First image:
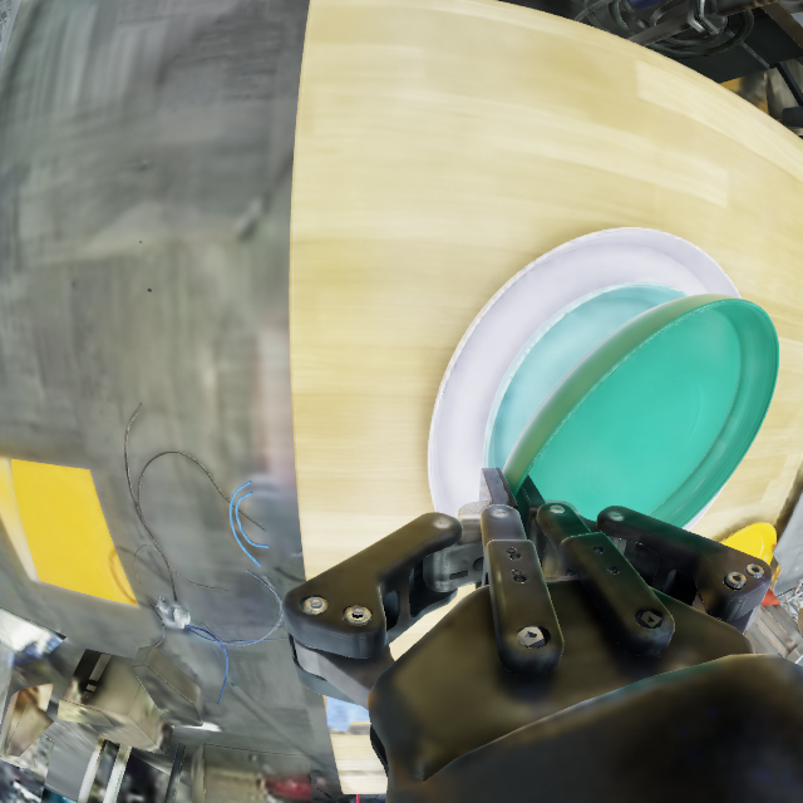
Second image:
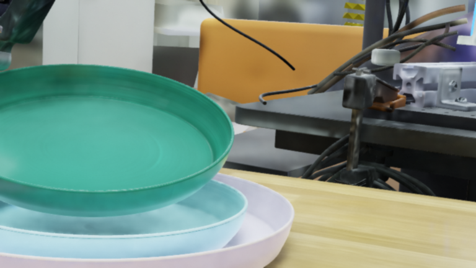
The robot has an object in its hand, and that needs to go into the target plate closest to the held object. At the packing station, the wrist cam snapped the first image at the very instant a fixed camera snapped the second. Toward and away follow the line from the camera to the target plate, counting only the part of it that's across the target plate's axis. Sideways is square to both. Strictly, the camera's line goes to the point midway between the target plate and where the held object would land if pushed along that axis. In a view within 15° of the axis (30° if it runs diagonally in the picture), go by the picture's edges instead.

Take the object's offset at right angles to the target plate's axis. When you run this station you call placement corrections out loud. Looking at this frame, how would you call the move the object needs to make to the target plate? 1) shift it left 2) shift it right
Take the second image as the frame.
2
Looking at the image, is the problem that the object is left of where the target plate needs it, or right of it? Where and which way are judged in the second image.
It's left of it.
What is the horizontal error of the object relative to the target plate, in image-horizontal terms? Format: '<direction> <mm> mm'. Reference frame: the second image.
left 9.5 mm
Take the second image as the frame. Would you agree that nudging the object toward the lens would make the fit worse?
No
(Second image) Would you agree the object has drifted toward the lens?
No
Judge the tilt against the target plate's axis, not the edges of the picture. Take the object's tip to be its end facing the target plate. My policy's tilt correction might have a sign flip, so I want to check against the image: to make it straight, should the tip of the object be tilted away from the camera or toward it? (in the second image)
The tip should be tilted toward the camera.
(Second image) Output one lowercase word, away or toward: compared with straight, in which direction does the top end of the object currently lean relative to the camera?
toward
